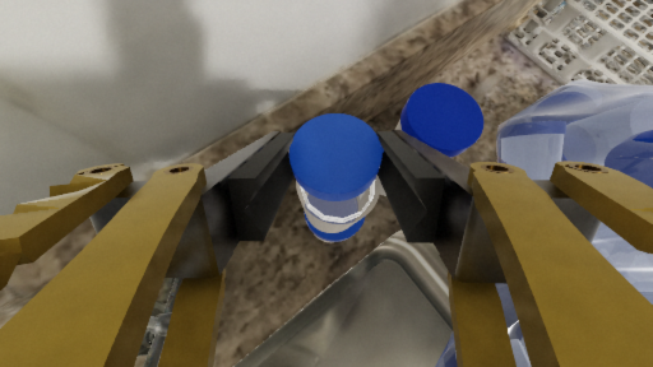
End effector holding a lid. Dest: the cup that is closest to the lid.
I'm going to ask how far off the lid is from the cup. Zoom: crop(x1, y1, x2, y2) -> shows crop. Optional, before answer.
crop(240, 70, 420, 250)
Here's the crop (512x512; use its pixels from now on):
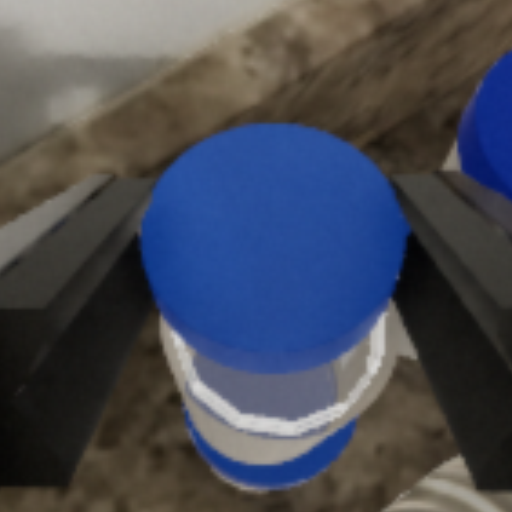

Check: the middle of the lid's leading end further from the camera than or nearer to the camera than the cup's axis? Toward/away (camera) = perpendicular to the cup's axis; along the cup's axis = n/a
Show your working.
Leading end at (271, 257), cup at (280, 322)
Gap along the axis ≈ 3.3 mm
Pushed straight on, it lands at (270, 264)
Its miss has a component of 54.1 px further from the camera
Scale that way ≈ 5.01 px/mm
Offset = 54.1 / 5.01 = 10.8 mm
So: further
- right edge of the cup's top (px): (386, 348)
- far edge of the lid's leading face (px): (297, 157)
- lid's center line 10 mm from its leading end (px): (271, 228)
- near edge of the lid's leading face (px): (242, 371)
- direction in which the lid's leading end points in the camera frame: [0.03, 0.40, 0.92]
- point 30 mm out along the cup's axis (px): (300, 256)
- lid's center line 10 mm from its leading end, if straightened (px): (276, 233)
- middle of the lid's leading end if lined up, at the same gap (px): (282, 316)
